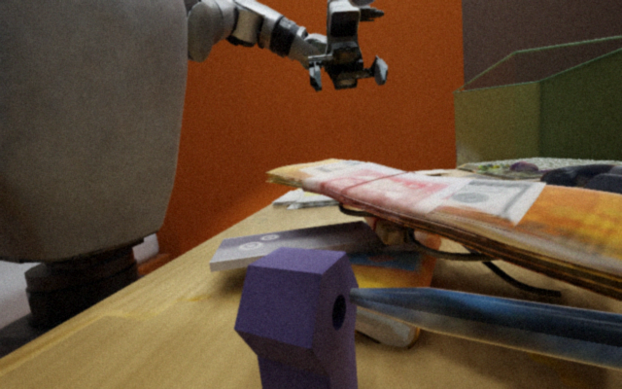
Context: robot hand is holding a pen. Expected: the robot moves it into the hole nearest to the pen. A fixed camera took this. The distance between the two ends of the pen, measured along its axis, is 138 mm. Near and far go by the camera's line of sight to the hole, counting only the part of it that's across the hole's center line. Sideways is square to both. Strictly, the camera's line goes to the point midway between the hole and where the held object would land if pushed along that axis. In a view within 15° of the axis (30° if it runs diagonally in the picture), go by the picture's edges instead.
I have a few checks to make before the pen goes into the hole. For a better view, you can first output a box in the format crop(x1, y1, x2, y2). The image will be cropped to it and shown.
crop(310, 180, 490, 360)
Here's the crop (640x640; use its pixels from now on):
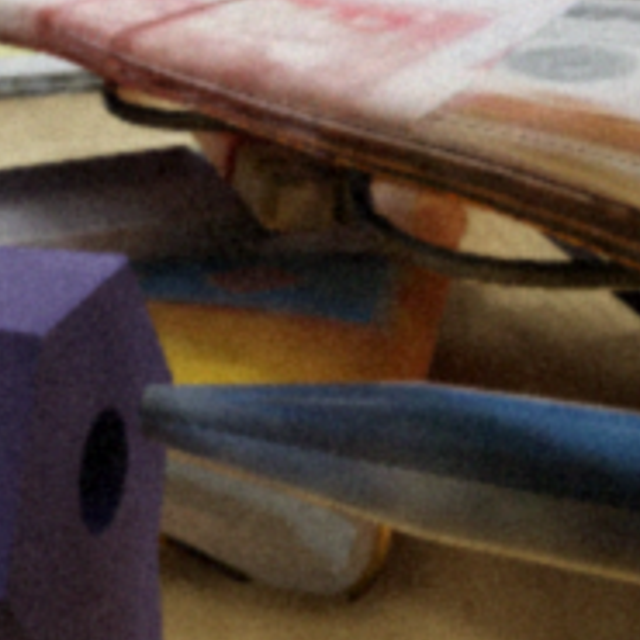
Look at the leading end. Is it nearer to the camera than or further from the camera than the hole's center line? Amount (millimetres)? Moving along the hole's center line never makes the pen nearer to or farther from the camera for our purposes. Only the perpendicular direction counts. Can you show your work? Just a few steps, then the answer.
Leading end at (147, 411), hole at (104, 470)
Gap along the axis ≈ 2.5 mm
Pushed straight in, it lands at (117, 407)
Its miss has a component of 5.6 px further from the camera
Scale that way ≈ 4.91 px/mm
Offset = 5.6 / 4.91 = 1.1 mm
Answer: Further, 1.1 mm
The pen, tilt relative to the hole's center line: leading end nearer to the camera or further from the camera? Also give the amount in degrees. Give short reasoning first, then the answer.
Leading end at (147, 411)
20 mm back along its center line: (427, 455)
If it were straight, that would be at (426, 453)
The difference has a component of 0.8 px further from the camera
At about 1.98 px/mm, that's 0.8 / 1.98 = 0.4 mm
Its rear end leans asin(0.4 / 20) = 1° that way, so its leading end points nearer to the camera
Answer: Nearer, 1°
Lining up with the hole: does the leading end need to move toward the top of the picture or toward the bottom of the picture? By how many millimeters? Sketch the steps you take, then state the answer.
Leading end at (147, 411), hole at (104, 470)
Gap along the axis ≈ 2.5 mm
Pushed straight in, it lands at (117, 407)
Its miss has a component of 64.5 px toward the top of the picture
Scale that way ≈ 13.82 px/mm
Offset = 64.5 / 13.82 = 4.7 mm
Answer: Down, 4.7 mm
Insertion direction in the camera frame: [-0.88, 0.02, 0.48]
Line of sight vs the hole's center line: 68°
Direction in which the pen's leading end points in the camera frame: [-0.88, 0.01, 0.47]
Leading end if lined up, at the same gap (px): (135, 475)
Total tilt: 1°
